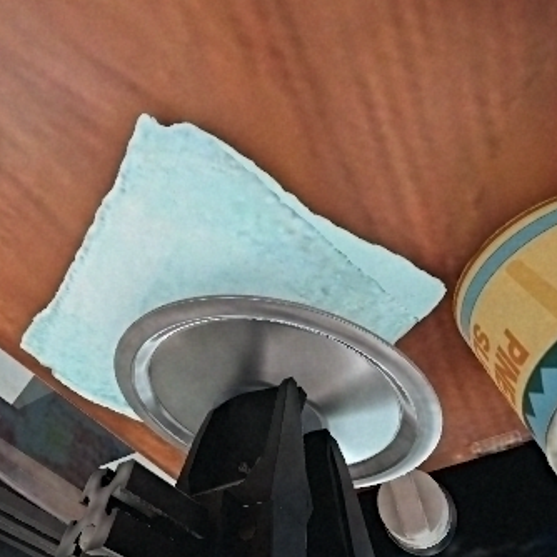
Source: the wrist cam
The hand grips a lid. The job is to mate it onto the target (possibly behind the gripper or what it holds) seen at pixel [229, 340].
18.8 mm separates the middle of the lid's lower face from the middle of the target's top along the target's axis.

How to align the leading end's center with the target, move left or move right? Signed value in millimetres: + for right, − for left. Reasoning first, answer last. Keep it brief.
Leading end at (268, 407), target at (229, 340)
Gap along the axis ≈ 18.8 mm
Pushed straight on, it lands at (269, 365)
Its miss has a component of 41.5 px right
Scale that way ≈ 2.79 px/mm
Offset = 41.5 / 2.79 = 14.9 mm
So: -14.9
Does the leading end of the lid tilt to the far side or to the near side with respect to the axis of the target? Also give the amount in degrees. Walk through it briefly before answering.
Leading end at (268, 407)
10 mm back along its center line: (262, 436)
If it were straight, that would be at (268, 435)
The difference has a component of 3.1 px to the far side
At about 2.07 px/mm, that's 3.1 / 2.07 = 1.5 mm
Its tail end leans asin(1.5 / 10) = 9° that way, so its leading end points to the near side
So: Near side, 9°
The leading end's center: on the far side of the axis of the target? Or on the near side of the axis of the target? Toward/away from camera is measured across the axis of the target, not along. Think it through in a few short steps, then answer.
Leading end at (268, 407), target at (229, 340)
Gap along the axis ≈ 18.8 mm
Pushed straight on, it lands at (269, 365)
Its miss has a component of 22.1 px to the far side
Scale that way ≈ 2.07 px/mm
Offset = 22.1 / 2.07 = 10.7 mm
So: Far side
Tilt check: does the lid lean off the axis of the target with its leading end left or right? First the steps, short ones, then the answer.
Leading end at (268, 407)
10 mm back along its center line: (262, 436)
If it were straight, that would be at (268, 435)
The difference has a component of 5.8 px left
At about 3.33 px/mm, that's 5.8 / 3.33 = 1.7 mm
Its tail end leans asin(1.7 / 10) = 10° that way, so its leading end points right
So: Right
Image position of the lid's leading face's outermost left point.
(143, 378)
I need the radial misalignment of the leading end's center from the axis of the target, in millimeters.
18.3 mm
